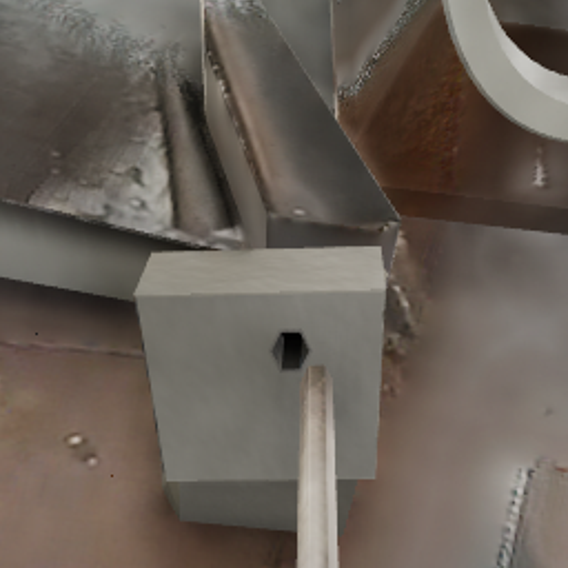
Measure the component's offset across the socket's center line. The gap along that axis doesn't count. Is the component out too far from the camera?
No

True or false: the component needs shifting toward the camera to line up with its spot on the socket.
False

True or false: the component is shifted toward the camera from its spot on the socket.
True

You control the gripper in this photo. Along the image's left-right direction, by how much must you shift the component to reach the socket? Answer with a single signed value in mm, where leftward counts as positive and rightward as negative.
+5 mm

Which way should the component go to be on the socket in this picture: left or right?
left

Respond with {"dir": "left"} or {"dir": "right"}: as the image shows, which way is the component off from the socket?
{"dir": "right"}
